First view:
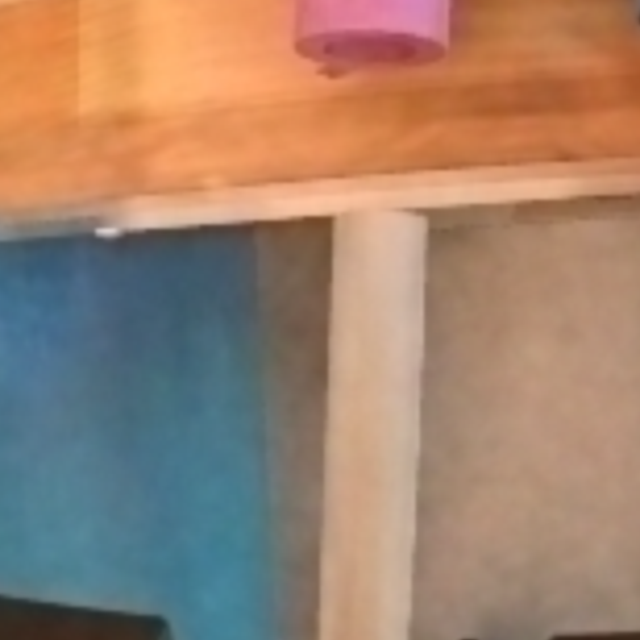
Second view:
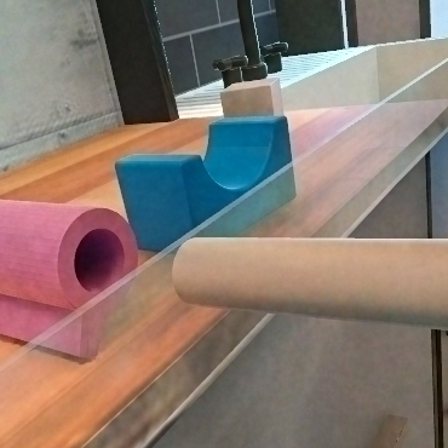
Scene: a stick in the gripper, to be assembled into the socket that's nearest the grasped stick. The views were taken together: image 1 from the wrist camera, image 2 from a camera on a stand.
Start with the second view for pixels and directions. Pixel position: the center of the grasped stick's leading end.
(194, 271)

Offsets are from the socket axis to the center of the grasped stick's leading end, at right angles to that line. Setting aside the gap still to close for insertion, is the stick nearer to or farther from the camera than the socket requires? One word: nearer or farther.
farther

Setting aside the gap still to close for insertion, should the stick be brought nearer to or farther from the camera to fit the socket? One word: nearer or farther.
nearer

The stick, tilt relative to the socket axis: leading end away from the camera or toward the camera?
away

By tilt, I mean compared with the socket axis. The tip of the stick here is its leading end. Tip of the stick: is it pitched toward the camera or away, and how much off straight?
Away, 2°

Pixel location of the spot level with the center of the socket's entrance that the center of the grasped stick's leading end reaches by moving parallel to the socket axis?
(108, 259)

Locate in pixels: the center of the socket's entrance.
(100, 261)

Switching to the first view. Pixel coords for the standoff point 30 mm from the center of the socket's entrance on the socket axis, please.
(364, 229)

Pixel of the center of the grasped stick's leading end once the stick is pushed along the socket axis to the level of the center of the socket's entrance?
(385, 51)

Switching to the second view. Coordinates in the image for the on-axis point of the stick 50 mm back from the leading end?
(416, 283)

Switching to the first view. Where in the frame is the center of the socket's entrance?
(370, 50)

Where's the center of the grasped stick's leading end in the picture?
(380, 215)

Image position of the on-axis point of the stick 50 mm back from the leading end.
(367, 519)

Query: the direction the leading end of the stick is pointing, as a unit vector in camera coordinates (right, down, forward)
[0.04, -1.00, 0.08]

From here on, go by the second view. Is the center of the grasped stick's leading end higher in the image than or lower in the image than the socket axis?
higher

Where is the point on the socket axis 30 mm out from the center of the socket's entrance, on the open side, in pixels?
(195, 275)

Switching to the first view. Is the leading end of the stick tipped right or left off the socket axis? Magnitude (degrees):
0°
